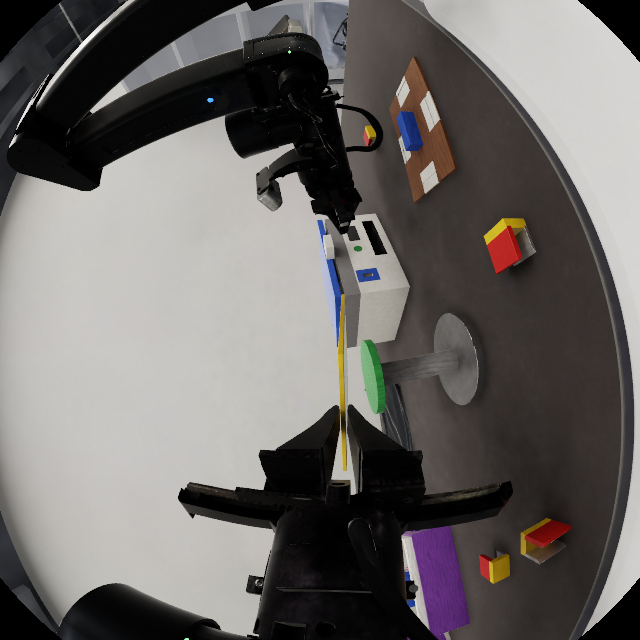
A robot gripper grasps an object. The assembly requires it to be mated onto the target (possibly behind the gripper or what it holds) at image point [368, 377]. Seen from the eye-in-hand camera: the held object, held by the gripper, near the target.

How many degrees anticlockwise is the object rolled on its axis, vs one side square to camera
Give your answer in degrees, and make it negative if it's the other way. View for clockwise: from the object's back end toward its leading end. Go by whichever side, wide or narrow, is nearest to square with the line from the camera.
-30
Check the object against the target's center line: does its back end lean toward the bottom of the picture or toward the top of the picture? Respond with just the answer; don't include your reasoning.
up
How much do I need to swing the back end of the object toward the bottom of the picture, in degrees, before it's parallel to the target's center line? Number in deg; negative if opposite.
8
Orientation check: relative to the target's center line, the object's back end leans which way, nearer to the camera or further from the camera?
further
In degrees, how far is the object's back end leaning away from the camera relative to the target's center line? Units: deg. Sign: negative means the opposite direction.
6
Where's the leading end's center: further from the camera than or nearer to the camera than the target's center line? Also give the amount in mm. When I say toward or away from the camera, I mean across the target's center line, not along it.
Hard to tell from this view: probably between 36 mm nearer and 11 mm nearer. I'd look again from closer, or from another side.
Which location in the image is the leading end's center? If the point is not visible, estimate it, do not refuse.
[346, 371]
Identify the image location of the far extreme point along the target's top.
[363, 377]
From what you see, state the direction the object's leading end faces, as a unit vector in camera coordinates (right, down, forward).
[0.99, -0.04, -0.11]
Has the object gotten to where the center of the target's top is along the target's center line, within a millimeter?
no
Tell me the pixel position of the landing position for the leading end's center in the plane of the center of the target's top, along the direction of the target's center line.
[369, 367]
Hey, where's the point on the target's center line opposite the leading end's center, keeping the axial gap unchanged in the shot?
[346, 381]
